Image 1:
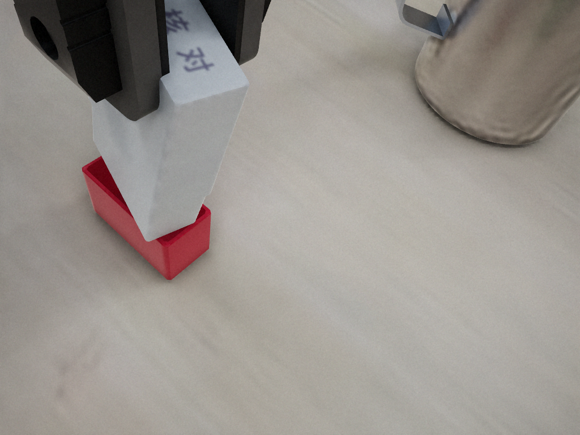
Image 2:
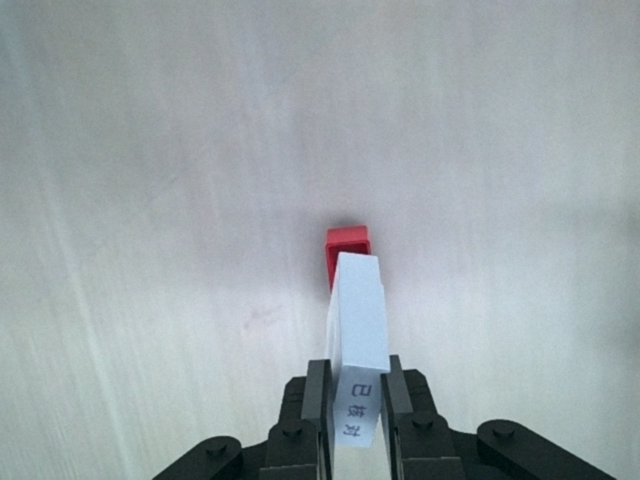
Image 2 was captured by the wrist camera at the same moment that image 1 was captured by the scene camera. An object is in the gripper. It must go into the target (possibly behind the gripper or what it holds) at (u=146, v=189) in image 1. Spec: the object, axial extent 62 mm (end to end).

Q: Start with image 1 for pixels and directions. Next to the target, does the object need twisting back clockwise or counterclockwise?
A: counterclockwise

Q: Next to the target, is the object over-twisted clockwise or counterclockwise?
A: clockwise

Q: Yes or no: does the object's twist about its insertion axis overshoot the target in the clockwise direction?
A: Yes

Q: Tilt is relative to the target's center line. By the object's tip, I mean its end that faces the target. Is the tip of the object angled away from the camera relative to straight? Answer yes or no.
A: yes

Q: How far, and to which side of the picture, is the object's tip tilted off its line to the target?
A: 7° to the left

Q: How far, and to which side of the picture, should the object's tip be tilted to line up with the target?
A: 7° to the right

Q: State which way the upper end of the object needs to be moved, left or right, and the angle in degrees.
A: Left, 7 degrees

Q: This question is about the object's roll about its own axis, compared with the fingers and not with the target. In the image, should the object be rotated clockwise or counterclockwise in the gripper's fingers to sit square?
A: counterclockwise

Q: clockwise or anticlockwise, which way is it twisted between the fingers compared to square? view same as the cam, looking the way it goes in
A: clockwise

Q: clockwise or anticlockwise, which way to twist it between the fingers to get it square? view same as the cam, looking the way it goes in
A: anticlockwise
